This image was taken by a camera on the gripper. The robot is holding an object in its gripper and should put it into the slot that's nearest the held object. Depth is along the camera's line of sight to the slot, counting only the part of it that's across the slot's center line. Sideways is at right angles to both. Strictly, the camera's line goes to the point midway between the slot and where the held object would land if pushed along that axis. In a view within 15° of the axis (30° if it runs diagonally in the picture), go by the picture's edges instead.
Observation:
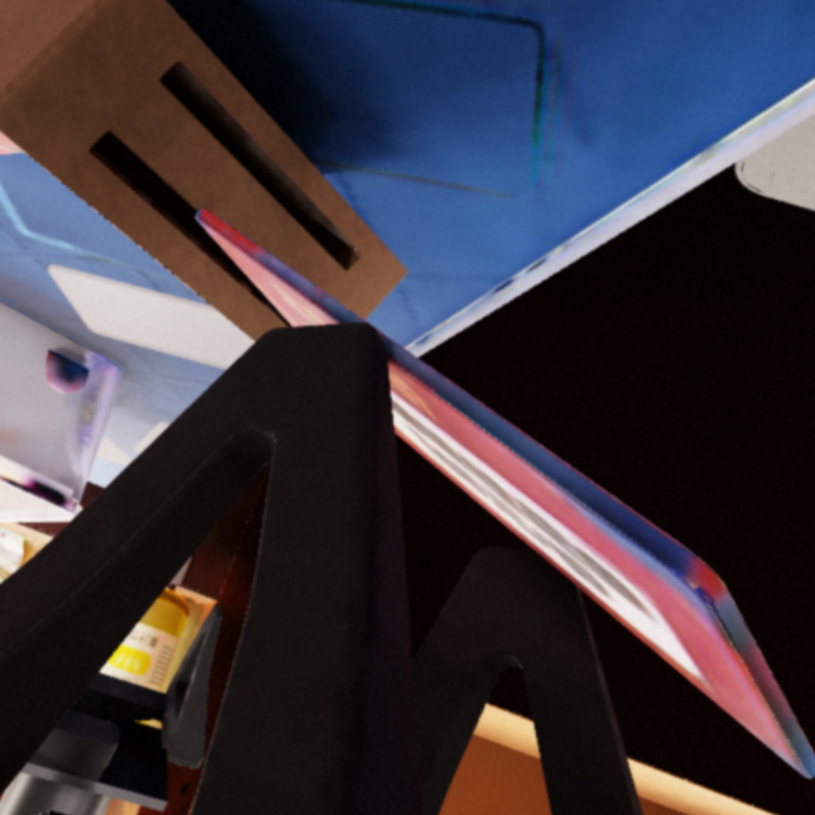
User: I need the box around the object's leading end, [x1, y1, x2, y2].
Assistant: [191, 205, 371, 406]
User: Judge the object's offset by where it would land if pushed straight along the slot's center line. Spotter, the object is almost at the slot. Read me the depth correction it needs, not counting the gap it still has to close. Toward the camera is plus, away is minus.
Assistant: +4.4 mm
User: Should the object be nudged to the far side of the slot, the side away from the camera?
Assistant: No
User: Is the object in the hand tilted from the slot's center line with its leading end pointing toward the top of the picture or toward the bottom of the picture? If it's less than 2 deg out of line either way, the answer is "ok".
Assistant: Down
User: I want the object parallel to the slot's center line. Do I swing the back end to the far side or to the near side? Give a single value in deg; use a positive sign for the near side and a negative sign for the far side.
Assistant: 0
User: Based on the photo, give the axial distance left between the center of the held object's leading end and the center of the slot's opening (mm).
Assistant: 28.2
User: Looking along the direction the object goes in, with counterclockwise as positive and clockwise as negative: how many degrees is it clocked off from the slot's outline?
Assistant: -5°
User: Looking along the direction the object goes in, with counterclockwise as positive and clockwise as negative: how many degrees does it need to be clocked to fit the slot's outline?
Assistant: 5°
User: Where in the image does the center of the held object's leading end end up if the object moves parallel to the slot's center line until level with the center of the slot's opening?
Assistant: (226, 254)
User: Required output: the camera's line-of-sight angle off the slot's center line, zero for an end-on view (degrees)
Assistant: 31
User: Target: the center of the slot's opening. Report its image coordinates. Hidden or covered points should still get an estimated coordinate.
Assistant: (211, 241)
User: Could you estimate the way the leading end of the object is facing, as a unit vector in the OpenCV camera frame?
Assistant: [-0.58, -0.32, 0.75]
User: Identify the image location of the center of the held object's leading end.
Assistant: (292, 317)
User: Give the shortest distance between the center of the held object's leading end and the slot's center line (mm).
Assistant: 4.4
